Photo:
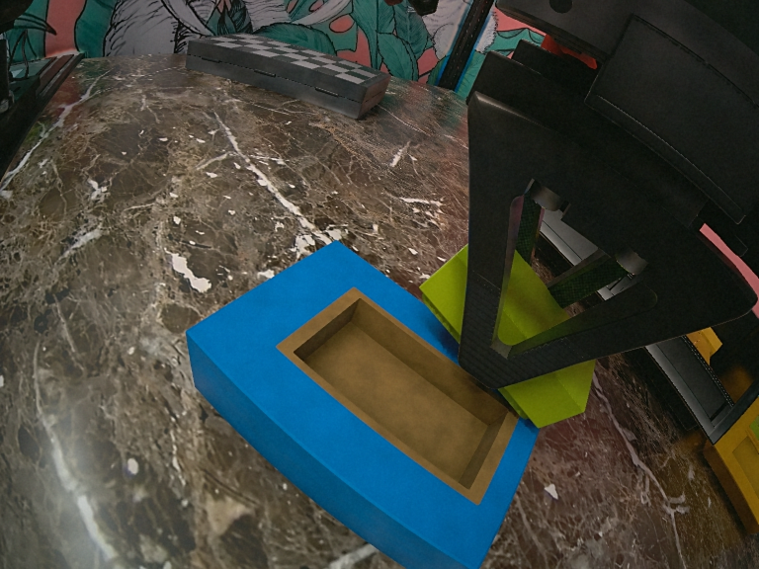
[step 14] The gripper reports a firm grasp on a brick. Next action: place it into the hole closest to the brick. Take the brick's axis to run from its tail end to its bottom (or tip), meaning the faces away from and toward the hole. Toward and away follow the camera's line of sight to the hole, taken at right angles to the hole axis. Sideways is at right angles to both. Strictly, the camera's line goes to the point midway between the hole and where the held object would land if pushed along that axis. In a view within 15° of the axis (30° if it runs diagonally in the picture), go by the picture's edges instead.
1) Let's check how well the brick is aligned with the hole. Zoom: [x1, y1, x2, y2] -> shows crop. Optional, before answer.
[290, 139, 720, 569]
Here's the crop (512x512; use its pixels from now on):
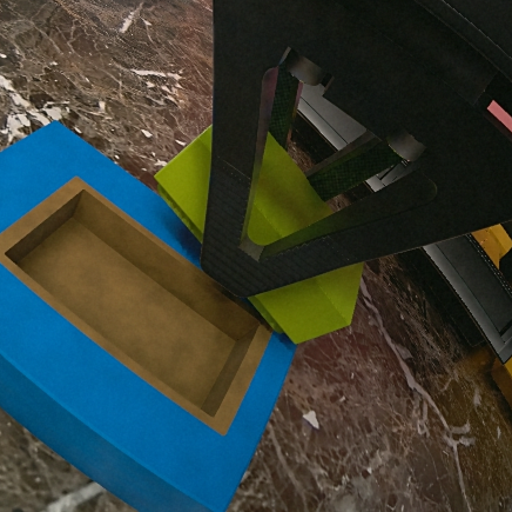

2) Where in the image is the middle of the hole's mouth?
x=142, y=293

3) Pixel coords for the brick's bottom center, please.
x=237, y=241

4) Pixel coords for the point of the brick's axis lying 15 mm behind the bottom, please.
x=274, y=220

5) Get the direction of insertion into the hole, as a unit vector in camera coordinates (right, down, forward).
[-0.31, 0.69, 0.66]

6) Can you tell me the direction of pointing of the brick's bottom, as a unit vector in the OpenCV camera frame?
[-0.50, 0.50, 0.71]

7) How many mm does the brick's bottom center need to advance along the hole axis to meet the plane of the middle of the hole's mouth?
10.4 mm

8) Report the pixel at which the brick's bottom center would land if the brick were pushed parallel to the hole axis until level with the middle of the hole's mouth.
x=220, y=261

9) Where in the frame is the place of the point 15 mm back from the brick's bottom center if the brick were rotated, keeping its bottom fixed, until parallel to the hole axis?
x=263, y=210

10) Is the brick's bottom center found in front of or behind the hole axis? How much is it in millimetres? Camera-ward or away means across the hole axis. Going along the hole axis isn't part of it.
behind, 29.9 mm

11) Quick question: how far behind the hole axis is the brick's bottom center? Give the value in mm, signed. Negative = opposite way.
29.9

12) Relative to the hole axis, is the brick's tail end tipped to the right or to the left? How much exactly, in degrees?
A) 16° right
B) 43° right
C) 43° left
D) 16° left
A

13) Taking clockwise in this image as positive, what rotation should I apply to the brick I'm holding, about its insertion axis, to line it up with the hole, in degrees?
-2°

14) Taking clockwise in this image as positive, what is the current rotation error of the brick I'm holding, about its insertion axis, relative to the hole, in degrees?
+2°

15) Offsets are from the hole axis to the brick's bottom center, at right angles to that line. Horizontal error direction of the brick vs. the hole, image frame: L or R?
R

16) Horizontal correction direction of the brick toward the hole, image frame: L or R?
L

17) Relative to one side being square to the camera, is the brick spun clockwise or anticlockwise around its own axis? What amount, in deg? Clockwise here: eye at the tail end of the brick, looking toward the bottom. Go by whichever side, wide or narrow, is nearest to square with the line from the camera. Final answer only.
anticlockwise, 18°
